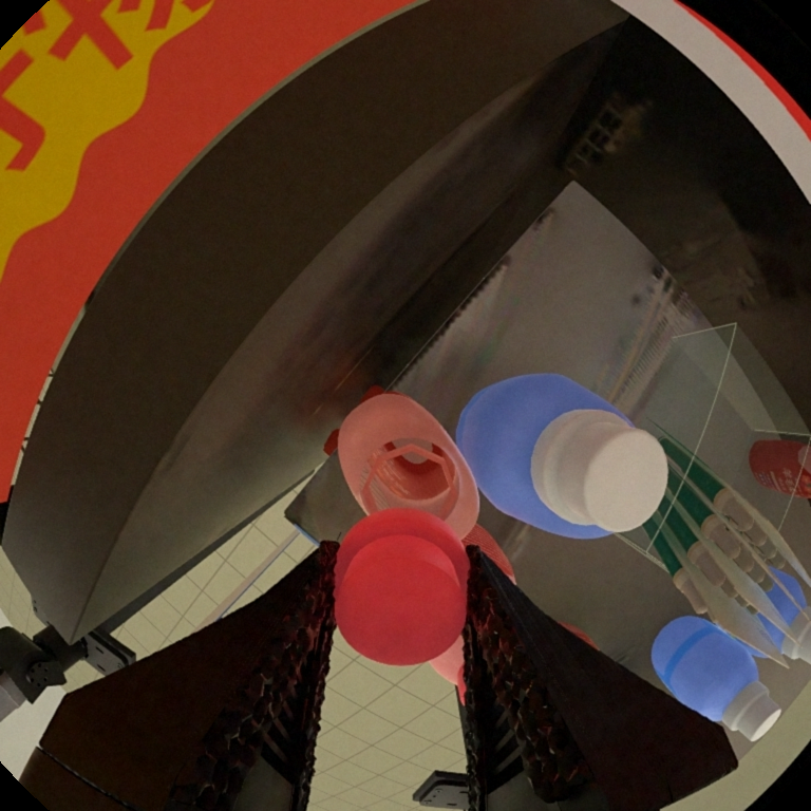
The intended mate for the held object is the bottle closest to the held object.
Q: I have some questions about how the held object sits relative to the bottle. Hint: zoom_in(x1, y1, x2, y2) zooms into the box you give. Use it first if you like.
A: zoom_in(250, 350, 570, 670)
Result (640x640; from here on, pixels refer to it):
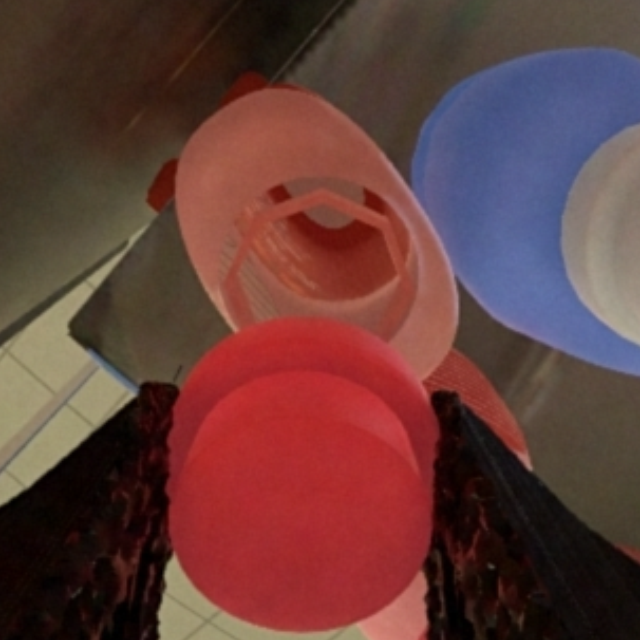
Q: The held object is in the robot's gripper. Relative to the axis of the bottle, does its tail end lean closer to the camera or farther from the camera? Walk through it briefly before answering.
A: If it were straight, the held object would be seen about 26° from end-on
It's seen about 23° from end-on
Its tail end leans 26 - 23 = 3° closer to the camera, so its leading end points farther from the camera
So: closer
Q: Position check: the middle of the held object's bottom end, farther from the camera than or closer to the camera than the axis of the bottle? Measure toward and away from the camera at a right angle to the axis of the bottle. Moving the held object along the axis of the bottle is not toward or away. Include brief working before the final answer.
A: Leading end at (303, 441), bottle at (318, 288)
Gap along the axis ≈ 21.9 mm
Pushed straight on, it lands at (305, 384)
Its miss has a component of 96.4 px farther from the camera
Scale that way ≈ 5.77 px/mm
Offset = 96.4 / 5.77 = 16.7 mm
So: farther
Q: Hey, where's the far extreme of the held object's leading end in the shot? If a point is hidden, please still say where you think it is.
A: (301, 552)
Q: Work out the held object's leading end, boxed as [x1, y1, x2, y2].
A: [172, 317, 433, 551]
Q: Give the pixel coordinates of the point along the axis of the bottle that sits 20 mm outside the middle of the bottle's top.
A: (319, 325)
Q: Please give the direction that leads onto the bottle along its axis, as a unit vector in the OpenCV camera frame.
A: [0.01, -0.02, 1.00]
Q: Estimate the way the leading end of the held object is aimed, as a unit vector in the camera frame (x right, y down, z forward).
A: [0.00, 0.05, 1.00]
